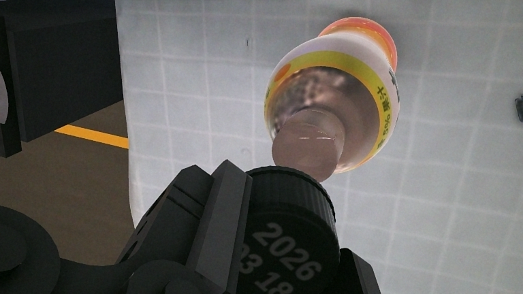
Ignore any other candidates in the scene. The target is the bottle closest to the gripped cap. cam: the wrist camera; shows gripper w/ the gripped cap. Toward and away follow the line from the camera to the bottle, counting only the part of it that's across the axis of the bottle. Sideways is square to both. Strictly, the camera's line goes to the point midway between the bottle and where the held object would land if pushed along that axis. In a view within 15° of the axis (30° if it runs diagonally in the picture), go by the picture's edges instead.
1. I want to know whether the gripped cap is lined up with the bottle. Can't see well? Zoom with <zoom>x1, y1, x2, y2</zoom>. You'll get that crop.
<zoom>130, 14, 410, 294</zoom>
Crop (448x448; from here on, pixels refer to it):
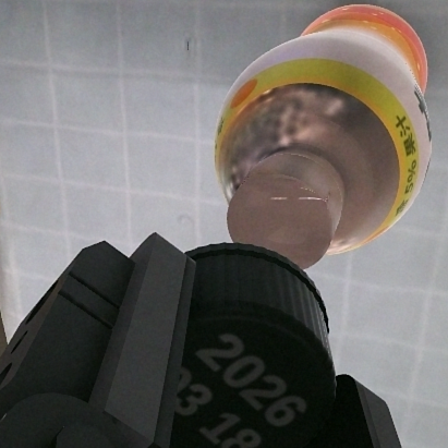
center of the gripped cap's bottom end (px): [231, 326]
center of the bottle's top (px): [278, 225]
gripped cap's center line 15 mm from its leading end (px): [230, 388]
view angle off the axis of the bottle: 27.4°
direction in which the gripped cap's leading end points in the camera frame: [0.04, -0.41, 0.91]
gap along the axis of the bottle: 46.4 mm
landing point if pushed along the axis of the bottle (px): [290, 213]
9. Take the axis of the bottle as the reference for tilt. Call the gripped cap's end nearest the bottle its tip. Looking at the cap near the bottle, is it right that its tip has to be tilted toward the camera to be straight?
Yes
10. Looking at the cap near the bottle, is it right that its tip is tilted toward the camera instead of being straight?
No
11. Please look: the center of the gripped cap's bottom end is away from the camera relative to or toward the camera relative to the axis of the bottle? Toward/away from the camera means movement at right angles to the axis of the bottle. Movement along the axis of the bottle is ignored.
toward
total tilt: 16.3°
